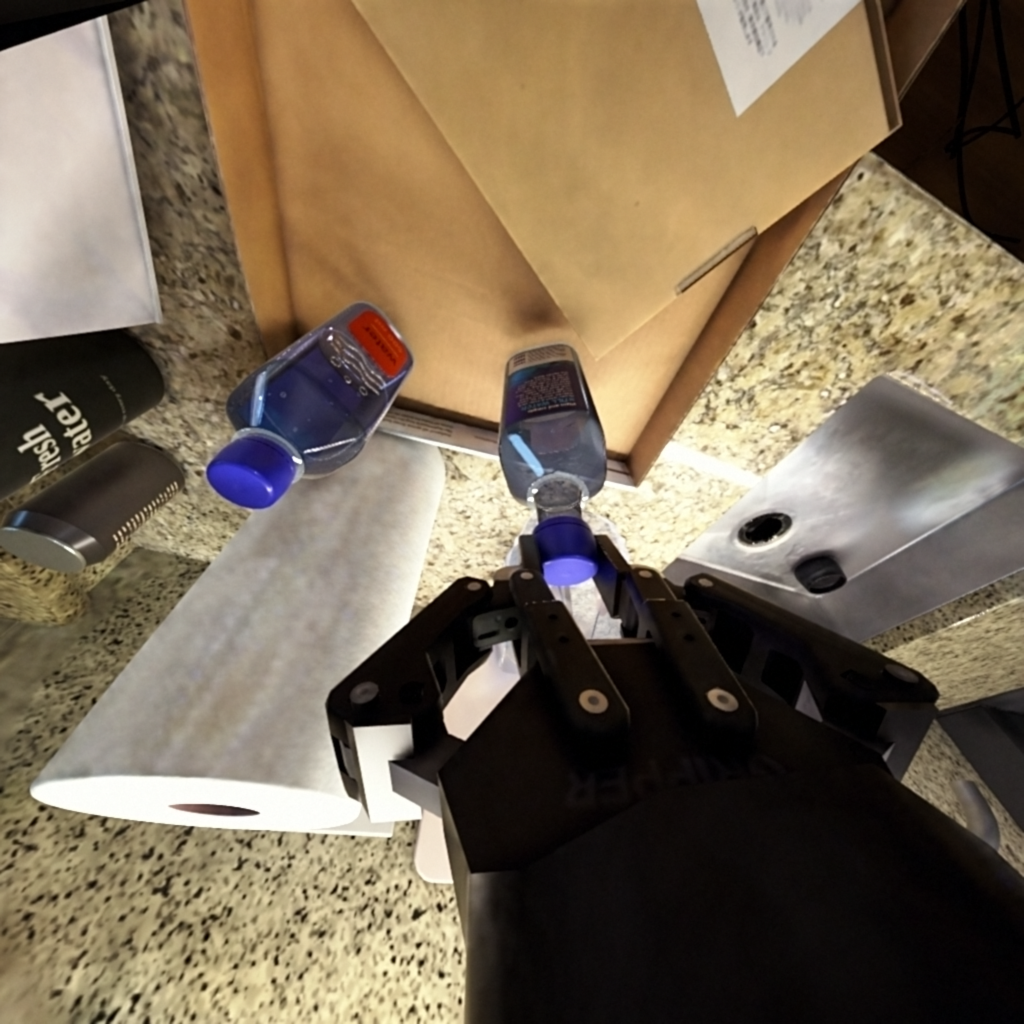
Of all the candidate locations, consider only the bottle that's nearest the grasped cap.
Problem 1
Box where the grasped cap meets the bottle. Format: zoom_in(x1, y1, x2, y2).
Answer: zoom_in(510, 470, 630, 590)
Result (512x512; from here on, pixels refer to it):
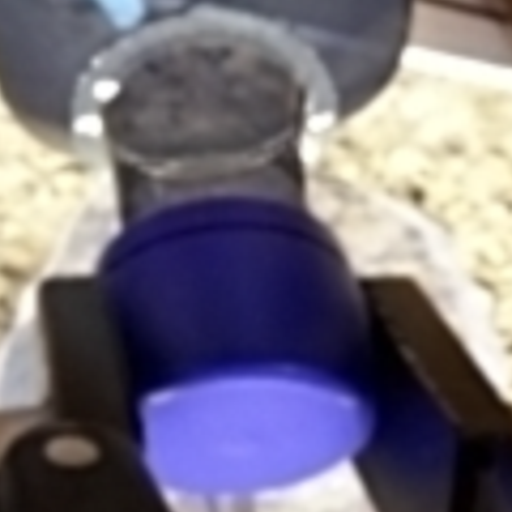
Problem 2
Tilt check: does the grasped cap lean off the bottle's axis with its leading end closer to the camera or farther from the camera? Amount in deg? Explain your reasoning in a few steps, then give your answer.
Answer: Leading end at (217, 270)
20 mm back along its center line: (236, 426)
If it were straight, that would be at (233, 410)
The difference has a component of 18.1 px farther from the camera
At about 5.94 px/mm, that's 18.1 / 5.94 = 3.0 mm
Its tail end leans asin(3.0 / 20) = 9° that way, so its leading end points closer to the camera
So: 9° closer
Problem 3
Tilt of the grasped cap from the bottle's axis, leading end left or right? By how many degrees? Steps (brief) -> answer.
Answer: Leading end at (217, 270)
20 mm back along its center line: (236, 426)
If it were straight, that would be at (233, 410)
The difference has a component of 1.3 px right
At about 9.65 px/mm, that's 1.3 / 9.65 = 0.1 mm
Its tail end leans asin(0.1 / 20) = 0° that way
So: 0°
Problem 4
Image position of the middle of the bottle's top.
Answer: (214, 227)
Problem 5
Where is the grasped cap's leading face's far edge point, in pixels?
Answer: (225, 338)
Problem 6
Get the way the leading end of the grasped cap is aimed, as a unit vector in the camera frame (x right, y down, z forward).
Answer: [-0.01, -0.78, 0.62]
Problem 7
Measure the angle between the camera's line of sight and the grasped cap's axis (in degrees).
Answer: 56
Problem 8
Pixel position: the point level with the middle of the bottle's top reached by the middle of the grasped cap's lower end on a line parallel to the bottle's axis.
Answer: (212, 227)
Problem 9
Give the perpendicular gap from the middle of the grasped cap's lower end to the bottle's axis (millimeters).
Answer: 0.2
